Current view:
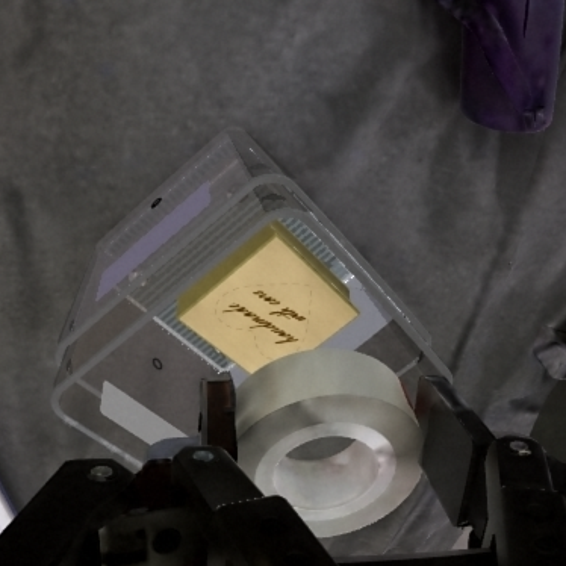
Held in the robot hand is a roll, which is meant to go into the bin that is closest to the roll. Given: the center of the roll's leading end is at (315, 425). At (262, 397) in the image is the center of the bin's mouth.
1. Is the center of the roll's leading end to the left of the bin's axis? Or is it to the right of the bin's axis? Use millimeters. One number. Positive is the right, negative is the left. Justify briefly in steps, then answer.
Leading end at (315, 425), bin at (262, 397)
Gap along the axis ≈ 25.9 mm
Pushed straight in, it lands at (296, 364)
Its miss has a component of 41.7 px to the right
Scale that way ≈ 3.22 px/mm
Offset = 41.7 / 3.22 = 13.0 mm
Answer: 13.0
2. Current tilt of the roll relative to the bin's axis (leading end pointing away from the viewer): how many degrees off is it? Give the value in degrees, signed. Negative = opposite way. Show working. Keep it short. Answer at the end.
Leading end at (315, 425)
10 mm back along its center line: (321, 450)
If it were straight, that would be at (324, 451)
The difference has a component of 2.0 px toward the viewer
At about 2.35 px/mm, that's 2.0 / 2.35 = 0.9 mm
Its tail end leans asin(0.9 / 10) = 5° that way, so its leading end points away from the viewer
Answer: 5
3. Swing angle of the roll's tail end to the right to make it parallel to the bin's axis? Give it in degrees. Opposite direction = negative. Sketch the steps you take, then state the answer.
Leading end at (315, 425)
10 mm back along its center line: (321, 450)
If it were straight, that would be at (324, 451)
The difference has a component of 2.4 px to the left
At about 3.75 px/mm, that's 2.4 / 3.75 = 0.6 mm
Its tail end leans asin(0.6 / 10) = 3° that way, so its leading end points to the right
Answer: 3
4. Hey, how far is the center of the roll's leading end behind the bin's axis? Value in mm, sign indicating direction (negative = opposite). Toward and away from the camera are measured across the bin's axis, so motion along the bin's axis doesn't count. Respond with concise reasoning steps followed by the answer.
Leading end at (315, 425), bin at (262, 397)
Gap along the axis ≈ 25.9 mm
Pushed straight in, it lands at (296, 364)
Its miss has a component of 22.5 px toward the viewer
Scale that way ≈ 2.31 px/mm
Offset = 22.5 / 2.31 = 9.7 mm
Answer: -9.7
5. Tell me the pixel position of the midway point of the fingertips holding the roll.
(324, 411)
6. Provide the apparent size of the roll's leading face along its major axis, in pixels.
192 px
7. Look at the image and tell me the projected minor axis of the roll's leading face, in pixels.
138 px
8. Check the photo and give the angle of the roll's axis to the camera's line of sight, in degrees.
44 degrees
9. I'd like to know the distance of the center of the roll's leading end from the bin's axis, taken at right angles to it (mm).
16.2 mm
